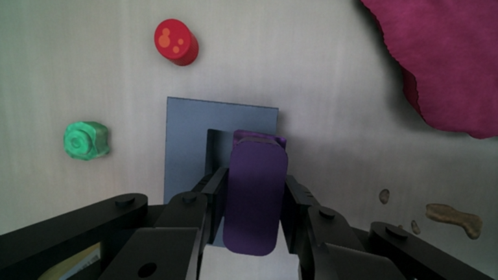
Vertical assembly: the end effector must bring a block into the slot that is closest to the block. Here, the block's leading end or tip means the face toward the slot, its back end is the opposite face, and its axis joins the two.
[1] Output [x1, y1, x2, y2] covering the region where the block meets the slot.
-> [130, 70, 300, 240]
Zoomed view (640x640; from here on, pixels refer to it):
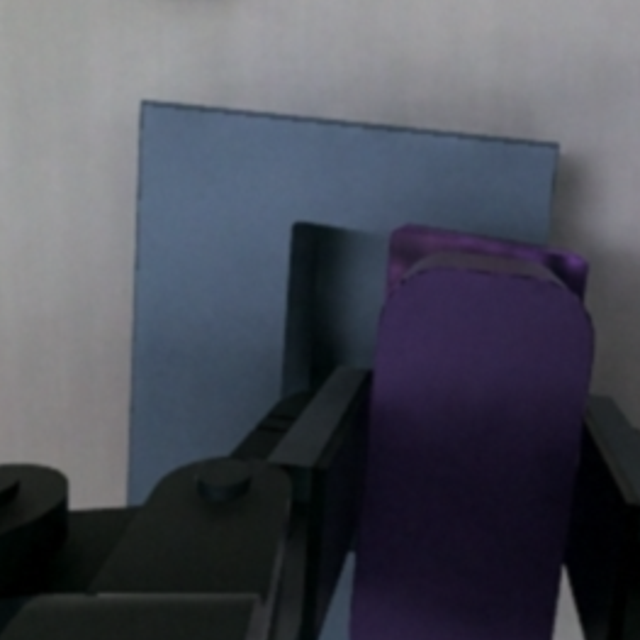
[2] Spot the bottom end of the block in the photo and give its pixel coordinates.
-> (467, 402)
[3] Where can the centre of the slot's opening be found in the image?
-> (362, 398)
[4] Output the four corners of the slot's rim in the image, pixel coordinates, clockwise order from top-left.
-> (292, 220), (463, 239), (427, 564), (269, 544)
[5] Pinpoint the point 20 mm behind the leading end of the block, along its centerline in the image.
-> (467, 447)
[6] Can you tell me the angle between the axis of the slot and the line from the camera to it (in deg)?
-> 23
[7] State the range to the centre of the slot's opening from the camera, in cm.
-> 11.9 cm
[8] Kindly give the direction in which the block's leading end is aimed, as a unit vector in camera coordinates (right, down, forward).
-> [0.04, -0.12, 0.99]
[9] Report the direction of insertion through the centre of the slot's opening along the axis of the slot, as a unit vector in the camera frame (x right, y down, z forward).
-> [0.05, -0.13, 0.99]
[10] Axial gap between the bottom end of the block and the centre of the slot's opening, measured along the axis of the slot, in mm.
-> 1 mm
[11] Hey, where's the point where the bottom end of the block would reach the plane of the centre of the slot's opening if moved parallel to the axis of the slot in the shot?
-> (467, 400)
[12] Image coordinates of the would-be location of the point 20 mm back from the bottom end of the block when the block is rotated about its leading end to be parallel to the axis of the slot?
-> (465, 448)
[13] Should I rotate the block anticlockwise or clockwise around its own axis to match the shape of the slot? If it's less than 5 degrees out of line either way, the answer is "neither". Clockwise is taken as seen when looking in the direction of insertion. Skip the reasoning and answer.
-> neither
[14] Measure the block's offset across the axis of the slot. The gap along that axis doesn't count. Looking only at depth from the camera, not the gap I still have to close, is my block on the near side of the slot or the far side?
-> It's on the near side.
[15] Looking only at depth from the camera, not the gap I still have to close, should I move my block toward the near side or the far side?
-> Toward the far side.
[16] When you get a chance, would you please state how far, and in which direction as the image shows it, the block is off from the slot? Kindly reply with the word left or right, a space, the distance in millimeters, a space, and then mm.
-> right 20 mm
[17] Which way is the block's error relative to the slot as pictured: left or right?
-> Right
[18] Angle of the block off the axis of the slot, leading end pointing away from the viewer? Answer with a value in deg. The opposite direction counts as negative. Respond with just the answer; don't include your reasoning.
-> 1
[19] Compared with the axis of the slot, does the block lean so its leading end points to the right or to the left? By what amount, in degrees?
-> 1 degree left
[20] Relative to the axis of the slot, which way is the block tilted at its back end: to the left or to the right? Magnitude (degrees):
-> 1 degree right
